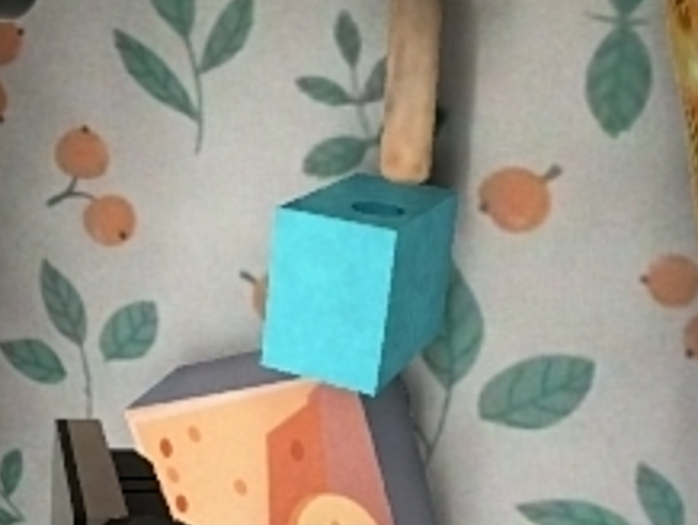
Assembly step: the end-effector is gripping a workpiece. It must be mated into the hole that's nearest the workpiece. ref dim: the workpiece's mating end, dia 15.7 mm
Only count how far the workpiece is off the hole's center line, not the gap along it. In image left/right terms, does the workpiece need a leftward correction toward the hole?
Yes
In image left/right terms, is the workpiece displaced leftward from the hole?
No
